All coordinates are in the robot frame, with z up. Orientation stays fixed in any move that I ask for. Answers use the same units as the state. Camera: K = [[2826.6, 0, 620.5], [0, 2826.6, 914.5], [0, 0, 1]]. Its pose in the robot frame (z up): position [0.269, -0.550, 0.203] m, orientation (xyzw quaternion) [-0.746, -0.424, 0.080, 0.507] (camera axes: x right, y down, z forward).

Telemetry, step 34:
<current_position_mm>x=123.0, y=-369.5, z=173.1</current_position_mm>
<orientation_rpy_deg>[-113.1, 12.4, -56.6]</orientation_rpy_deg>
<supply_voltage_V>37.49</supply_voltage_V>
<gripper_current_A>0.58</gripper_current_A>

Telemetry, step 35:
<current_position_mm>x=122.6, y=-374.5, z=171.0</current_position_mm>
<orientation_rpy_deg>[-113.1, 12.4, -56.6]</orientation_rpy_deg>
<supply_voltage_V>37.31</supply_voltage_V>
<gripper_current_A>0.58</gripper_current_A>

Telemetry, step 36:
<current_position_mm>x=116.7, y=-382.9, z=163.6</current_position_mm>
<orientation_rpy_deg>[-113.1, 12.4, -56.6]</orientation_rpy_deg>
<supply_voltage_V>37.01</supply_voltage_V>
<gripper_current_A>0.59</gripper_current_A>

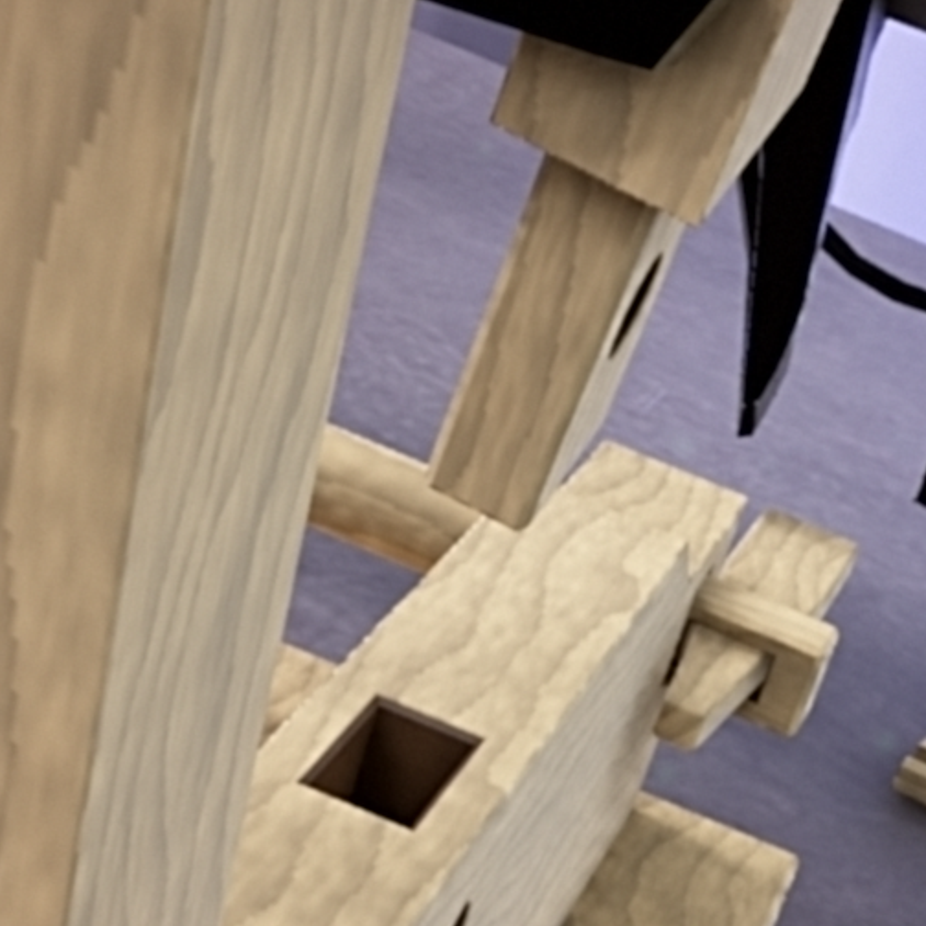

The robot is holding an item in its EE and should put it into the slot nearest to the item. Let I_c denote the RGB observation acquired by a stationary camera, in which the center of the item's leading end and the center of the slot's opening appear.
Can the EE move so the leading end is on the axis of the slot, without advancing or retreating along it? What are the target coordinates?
x=111.8, y=-380.5, z=163.6

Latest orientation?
[-113.1, 12.4, -56.6]

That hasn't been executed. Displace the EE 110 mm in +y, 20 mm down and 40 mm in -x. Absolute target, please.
x=76.7, y=-272.9, z=143.6

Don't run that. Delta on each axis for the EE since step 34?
x=-6.3, y=-13.4, z=-9.5
